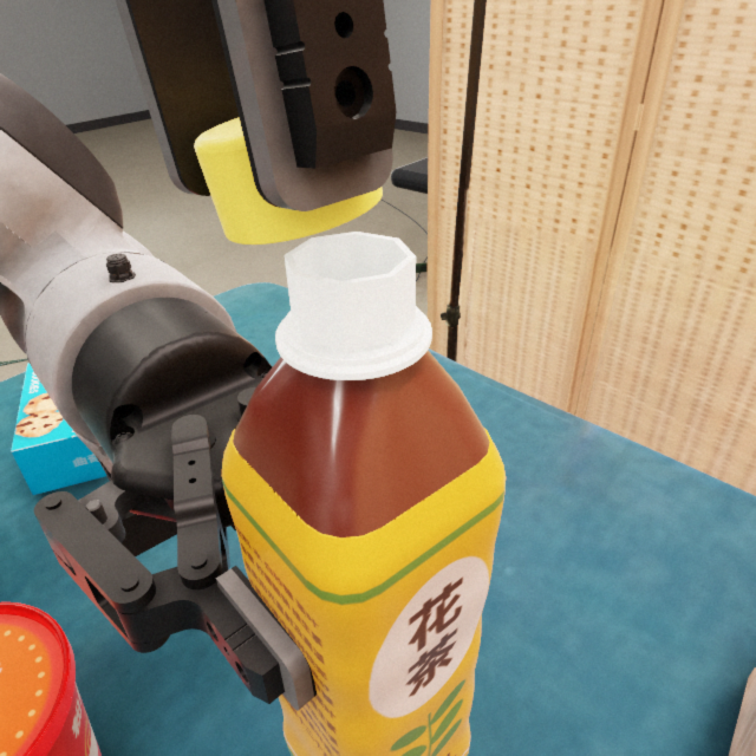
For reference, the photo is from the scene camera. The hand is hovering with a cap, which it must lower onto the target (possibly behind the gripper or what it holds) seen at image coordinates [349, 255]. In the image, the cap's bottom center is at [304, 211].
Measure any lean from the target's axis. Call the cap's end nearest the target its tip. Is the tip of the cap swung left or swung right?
It's swung right.

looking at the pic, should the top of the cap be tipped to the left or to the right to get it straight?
right

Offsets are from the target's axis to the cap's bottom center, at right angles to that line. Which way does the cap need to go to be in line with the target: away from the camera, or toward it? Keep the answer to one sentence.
It needs to go toward the camera.

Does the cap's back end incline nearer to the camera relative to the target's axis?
no

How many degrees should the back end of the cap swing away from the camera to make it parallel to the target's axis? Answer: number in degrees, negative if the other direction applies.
-2.7
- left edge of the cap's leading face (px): [226, 231]
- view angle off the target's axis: 67.4 deg
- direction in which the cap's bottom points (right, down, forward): [0.22, 0.82, 0.53]
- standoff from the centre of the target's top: 7.9 mm
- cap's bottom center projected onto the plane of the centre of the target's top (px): [307, 250]
